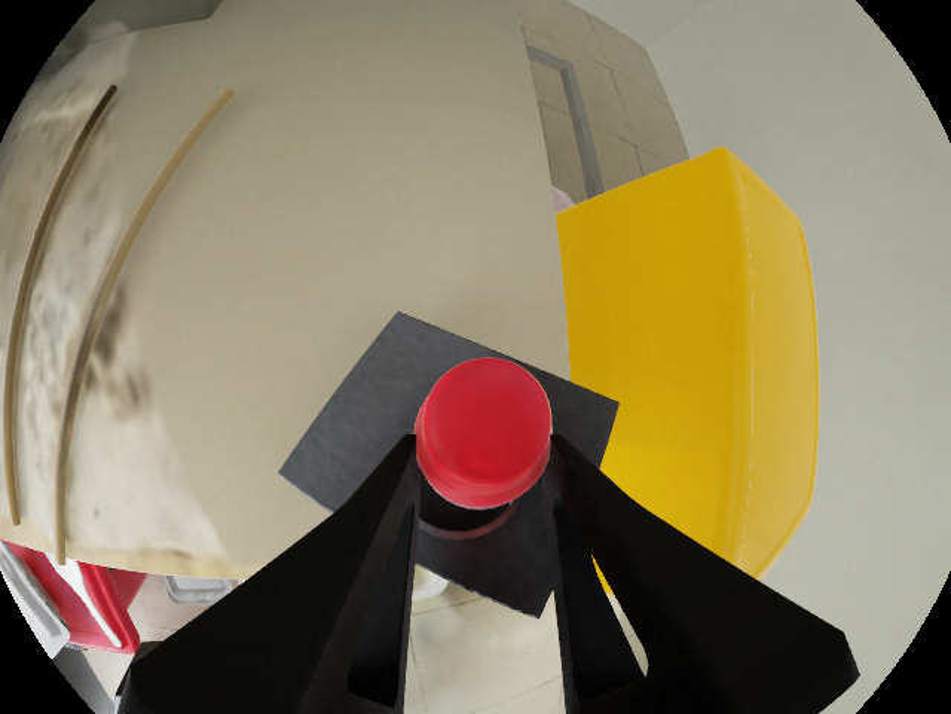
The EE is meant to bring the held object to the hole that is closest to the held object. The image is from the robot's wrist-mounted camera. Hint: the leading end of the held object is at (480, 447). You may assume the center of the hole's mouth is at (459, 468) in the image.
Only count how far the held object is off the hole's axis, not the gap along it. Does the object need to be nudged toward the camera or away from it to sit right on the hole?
Toward it
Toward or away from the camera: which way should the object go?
Toward the camera
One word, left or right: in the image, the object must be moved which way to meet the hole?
left
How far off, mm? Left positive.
-6 mm
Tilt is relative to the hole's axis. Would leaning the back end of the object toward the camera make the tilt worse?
Yes
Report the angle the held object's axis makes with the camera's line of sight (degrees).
12°
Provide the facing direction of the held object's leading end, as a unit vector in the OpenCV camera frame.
[-0.03, 0.45, 0.89]
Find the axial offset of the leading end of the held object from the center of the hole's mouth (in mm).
4 mm
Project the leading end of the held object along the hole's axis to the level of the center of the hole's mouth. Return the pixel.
(479, 452)
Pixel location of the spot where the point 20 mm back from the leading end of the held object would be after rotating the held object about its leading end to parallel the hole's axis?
(484, 418)
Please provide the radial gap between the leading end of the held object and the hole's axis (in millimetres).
8 mm
